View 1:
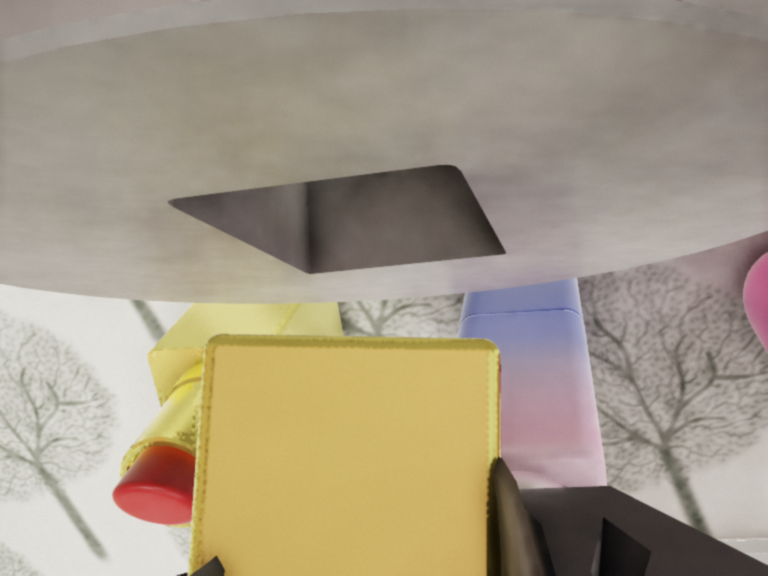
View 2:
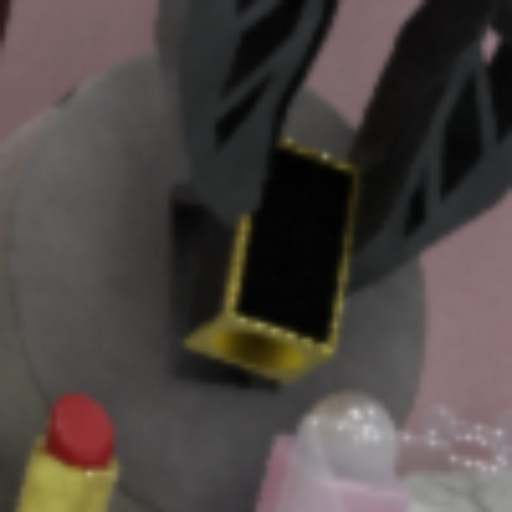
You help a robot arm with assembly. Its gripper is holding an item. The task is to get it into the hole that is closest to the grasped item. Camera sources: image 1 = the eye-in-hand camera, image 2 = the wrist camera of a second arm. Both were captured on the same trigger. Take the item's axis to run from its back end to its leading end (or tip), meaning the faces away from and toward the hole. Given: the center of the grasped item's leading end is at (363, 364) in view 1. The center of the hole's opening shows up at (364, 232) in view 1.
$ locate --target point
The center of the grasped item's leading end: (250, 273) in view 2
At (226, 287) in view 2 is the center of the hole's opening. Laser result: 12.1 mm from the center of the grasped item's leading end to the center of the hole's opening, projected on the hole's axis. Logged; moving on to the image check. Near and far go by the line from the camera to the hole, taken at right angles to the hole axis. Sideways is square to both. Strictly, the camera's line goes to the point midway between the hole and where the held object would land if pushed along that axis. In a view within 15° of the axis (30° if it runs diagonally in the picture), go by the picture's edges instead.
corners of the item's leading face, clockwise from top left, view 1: (201, 328), (501, 334), (470, 388), (275, 384)
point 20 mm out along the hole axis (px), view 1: (377, 453)
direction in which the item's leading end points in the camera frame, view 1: [0.02, -0.97, 0.22]
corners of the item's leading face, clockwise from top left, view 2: (211, 164), (317, 203), (288, 384), (181, 345)
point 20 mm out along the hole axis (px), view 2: (273, 266)
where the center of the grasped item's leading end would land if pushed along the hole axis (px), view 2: (222, 285)
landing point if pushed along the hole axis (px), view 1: (356, 232)

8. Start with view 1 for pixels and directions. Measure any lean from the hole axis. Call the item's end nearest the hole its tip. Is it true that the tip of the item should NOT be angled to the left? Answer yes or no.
no

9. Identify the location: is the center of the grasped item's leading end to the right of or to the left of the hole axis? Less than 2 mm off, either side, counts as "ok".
ok

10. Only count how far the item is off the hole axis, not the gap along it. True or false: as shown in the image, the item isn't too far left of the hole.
False

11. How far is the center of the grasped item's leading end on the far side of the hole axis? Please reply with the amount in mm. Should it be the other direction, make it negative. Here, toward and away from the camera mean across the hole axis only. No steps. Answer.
0

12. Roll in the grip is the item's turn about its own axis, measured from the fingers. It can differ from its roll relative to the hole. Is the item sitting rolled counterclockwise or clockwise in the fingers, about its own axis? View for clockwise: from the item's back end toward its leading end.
counterclockwise

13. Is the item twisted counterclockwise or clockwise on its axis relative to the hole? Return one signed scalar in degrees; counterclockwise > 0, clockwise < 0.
-12

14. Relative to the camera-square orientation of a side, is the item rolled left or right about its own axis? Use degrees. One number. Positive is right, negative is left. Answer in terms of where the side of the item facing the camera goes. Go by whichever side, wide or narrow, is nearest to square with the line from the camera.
-3

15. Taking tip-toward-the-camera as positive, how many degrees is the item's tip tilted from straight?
-3 degrees

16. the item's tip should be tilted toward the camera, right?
yes

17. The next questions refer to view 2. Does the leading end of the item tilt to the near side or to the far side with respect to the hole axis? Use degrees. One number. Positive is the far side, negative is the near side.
1

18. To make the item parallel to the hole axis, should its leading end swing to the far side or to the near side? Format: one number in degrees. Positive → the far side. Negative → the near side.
-1

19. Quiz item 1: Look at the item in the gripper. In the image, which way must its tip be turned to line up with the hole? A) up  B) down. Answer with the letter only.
A

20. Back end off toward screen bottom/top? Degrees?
Toward screen top, 6°
